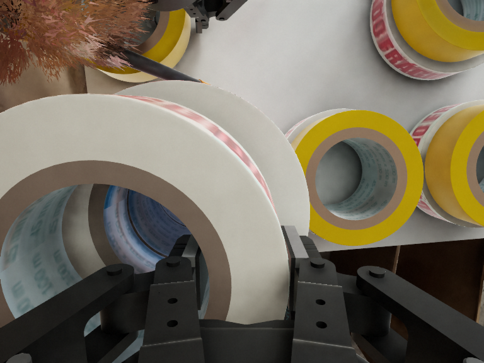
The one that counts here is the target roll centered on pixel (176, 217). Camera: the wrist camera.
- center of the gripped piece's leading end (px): [140, 238]
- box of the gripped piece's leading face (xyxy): [1, 95, 277, 354]
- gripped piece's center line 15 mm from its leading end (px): [130, 251]
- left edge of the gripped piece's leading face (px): [2, 237]
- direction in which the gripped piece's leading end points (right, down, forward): [0.00, -0.24, 0.97]
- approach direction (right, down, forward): [-0.03, -0.10, 0.99]
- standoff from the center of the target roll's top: 13.8 mm
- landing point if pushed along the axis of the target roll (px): [147, 231]

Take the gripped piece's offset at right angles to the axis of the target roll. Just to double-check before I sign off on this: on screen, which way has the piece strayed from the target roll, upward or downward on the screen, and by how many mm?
Downward, 7.5 mm

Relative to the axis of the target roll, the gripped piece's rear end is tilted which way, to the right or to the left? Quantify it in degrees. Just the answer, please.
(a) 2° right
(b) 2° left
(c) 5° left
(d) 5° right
b

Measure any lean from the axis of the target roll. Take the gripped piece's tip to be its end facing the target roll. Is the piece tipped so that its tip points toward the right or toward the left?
Its tip points toward the right.

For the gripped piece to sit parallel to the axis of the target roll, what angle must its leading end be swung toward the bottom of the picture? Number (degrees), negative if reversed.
8

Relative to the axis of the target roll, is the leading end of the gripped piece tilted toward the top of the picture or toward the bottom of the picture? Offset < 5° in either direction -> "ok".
up
